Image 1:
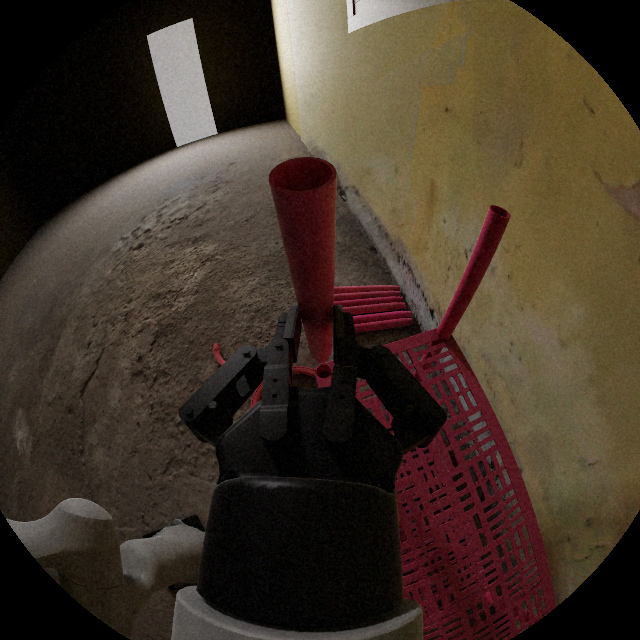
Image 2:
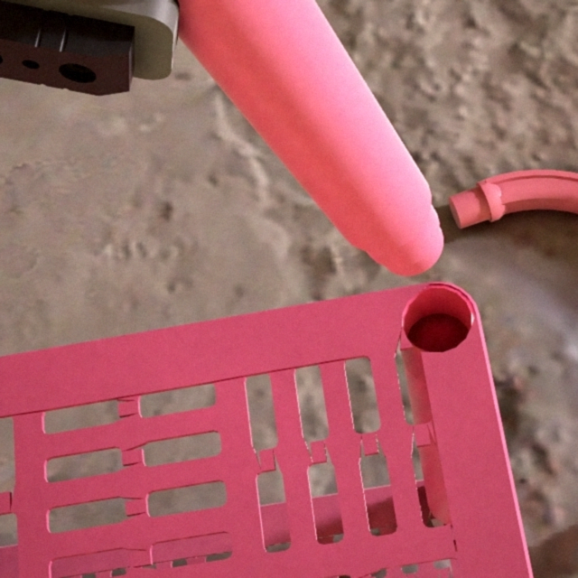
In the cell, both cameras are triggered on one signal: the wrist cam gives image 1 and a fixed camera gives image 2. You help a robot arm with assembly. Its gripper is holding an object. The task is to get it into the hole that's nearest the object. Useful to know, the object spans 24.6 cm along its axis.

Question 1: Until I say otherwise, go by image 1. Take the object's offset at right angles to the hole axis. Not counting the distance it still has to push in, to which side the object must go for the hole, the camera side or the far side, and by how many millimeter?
To the far side, 5.1 mm.
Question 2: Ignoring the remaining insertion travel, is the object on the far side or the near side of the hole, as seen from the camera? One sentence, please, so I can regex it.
It is on the near side.
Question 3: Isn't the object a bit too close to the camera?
Yes
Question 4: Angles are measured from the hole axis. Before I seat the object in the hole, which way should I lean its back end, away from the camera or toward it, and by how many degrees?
Away from the camera, by 13 degrees.
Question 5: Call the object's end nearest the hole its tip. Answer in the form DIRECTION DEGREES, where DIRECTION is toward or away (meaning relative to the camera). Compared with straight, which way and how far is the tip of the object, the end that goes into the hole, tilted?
away 13
